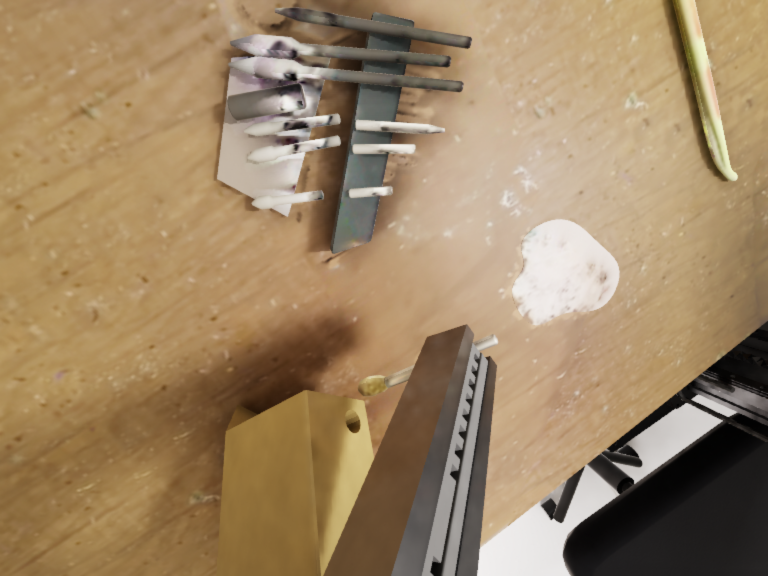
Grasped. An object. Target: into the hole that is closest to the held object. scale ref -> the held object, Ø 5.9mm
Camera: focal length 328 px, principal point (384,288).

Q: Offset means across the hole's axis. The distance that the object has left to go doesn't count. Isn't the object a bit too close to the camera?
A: No
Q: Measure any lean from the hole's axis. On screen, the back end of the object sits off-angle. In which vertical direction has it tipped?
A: Down
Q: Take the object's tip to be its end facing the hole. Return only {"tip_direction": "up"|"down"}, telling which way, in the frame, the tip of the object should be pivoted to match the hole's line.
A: {"tip_direction": "down"}
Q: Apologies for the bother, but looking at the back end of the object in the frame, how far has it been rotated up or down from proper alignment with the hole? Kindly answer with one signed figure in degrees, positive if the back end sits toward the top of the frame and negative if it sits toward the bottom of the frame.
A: -3°
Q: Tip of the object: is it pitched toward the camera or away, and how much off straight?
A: Away, 4°
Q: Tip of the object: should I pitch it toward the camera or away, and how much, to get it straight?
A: Toward, 4°
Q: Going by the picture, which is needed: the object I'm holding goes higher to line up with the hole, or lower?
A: lower
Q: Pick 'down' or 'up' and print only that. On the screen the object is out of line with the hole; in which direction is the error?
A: up
